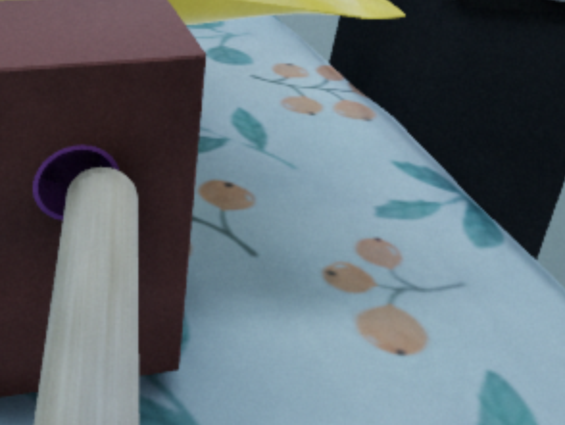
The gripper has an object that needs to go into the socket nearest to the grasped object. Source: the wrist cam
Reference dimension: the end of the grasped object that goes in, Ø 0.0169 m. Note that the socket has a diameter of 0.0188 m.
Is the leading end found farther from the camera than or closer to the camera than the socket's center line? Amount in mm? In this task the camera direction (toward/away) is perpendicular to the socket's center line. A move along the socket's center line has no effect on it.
farther, 3.3 mm

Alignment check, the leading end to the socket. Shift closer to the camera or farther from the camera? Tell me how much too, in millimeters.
closer, 3.3 mm

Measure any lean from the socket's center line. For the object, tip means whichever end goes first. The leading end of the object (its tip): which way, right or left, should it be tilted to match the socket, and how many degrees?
Left, 11°

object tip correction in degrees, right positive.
-11

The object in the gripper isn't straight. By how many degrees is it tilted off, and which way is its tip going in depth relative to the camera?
10°, tip away from the camera
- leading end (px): x=102, y=197
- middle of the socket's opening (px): x=76, y=183
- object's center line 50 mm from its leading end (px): x=93, y=332
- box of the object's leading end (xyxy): [66, 165, 137, 229]
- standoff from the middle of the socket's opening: 4.1 mm
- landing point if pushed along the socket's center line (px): x=98, y=187
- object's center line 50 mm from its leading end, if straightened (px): x=157, y=351
